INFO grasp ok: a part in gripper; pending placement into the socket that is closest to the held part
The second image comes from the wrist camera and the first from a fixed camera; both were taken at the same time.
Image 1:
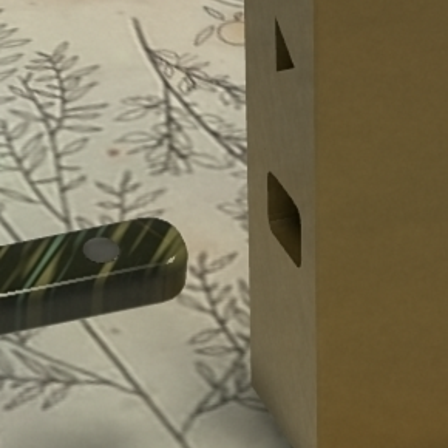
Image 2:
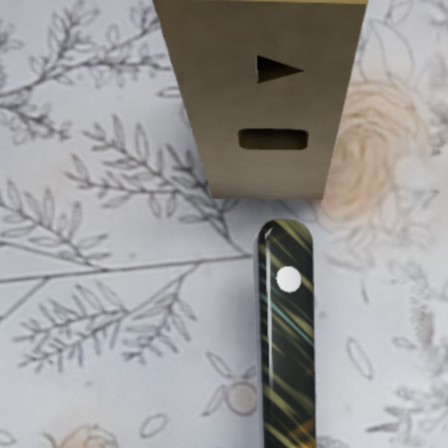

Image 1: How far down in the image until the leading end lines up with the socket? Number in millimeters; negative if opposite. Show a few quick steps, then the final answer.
Leading end at [182, 253], socket at [284, 218]
Gap along the axis ≈ 16.8 mm
Pushed straight in, it lands at [288, 233]
Its miss has a component of 14.9 px down in the image
Scale that way ≈ 6.6 px/mm
Offset = 14.9 / 6.6 = 2.3 mm
Answer: -2.3

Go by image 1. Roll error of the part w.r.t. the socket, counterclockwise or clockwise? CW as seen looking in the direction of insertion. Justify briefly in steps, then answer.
Across its leading end, its midline runs from [172, 233] to [193, 274]
Matched to the socket, that would run from [172, 239] to [193, 268]
So it's rolled about 14° clockwise
Answer: clockwise
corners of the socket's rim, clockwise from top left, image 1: [267, 165], [300, 210], [301, 273], [268, 227]
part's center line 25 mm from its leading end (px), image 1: [22, 286]
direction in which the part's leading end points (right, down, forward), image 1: [0.91, -0.19, 0.38]
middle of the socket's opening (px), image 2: [273, 139]
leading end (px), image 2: [282, 222]
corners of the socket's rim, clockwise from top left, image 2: [236, 128], [309, 129], [306, 150], [239, 149]
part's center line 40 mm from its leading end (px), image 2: [286, 406]
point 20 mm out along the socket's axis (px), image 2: [274, 235]
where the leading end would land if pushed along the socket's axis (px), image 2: [281, 142]

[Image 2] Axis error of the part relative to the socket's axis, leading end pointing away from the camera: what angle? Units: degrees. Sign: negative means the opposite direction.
0
